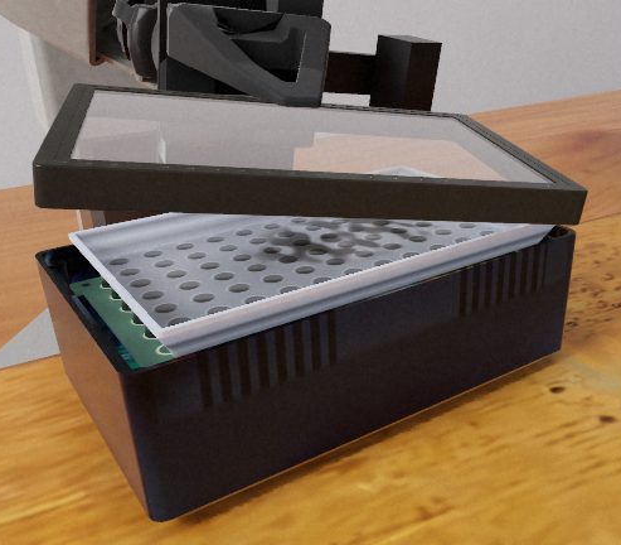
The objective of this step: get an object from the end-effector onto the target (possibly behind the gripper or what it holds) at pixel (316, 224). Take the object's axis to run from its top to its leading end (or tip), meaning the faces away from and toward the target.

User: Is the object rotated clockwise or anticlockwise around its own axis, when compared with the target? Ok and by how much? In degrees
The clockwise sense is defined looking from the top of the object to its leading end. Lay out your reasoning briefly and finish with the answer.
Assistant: Across its leading end, its midline runs from (57,151) to (511,175)
Matched to the target, that would run from (63,177) to (474,155)
So it's rolled about 19° clockwise
Final answer: Clockwise, 19°

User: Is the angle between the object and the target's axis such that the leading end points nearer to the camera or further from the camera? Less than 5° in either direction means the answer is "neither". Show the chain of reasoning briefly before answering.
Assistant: Leading end at (306,164)
10 mm back along its center line: (309,132)
If it were straight, that would be at (304,131)
The difference has a component of 0.3 px nearer to the camera
At about 0.68 px/mm, that's 0.3 / 0.68 = 0.4 mm
Its top leans asin(0.4 / 10) = 2° that way, so its leading end points further from the camera
Final answer: neither

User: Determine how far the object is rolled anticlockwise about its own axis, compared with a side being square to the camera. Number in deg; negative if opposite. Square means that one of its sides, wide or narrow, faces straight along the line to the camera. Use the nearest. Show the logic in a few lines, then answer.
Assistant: Across its leading end, its midline runs from (57,151) to (511,175)
Square to the camera, that would run from (69,138) to (527,189)
So it's rolled about 12° anticlockwise
Final answer: +12

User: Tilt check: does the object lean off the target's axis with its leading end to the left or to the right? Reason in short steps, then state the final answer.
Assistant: Leading end at (306,164)
10 mm back along its center line: (309,132)
If it were straight, that would be at (304,131)
The difference has a component of 5.3 px to the right
At about 3.39 px/mm, that's 5.3 / 3.39 = 1.6 mm
Its top leans asin(1.6 / 10) = 9° that way, so its leading end points to the left
Final answer: Left

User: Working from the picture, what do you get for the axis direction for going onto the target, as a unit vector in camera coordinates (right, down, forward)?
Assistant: [0.03, 0.92, 0.39]

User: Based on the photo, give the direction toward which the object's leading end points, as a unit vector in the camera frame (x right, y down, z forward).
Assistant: [-0.13, 0.90, 0.40]

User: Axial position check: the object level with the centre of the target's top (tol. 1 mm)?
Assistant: No

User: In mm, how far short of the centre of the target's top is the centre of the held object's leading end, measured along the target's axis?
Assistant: 18.0 mm

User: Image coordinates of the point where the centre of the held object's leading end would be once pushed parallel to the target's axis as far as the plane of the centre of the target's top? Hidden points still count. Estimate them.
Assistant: (309,221)
